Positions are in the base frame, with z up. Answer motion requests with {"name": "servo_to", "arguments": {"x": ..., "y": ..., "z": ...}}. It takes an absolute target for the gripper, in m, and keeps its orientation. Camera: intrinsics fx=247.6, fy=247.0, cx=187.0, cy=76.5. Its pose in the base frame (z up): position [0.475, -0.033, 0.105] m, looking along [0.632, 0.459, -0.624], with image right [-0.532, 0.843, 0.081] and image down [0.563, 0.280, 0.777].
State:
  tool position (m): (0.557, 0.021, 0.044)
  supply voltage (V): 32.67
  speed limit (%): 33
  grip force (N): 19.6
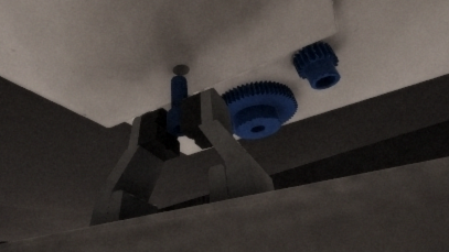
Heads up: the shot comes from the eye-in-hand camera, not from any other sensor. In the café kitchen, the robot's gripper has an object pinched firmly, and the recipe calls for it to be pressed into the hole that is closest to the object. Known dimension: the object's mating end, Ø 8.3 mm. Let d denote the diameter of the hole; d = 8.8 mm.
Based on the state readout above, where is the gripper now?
(0.557, 0.021, 0.044)

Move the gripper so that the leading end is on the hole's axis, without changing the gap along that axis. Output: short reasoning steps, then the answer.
Now at (0.557, 0.021, 0.044)
Move by (-0.001, 0.001, 0.000)
x: 0.557 - 0.001 = 0.556
y: 0.021 + 0.001 = 0.022
z: 0.044 + 0.000 = 0.044
So: {"name": "servo_to", "arguments": {"x": 0.556, "y": 0.022, "z": 0.044}}
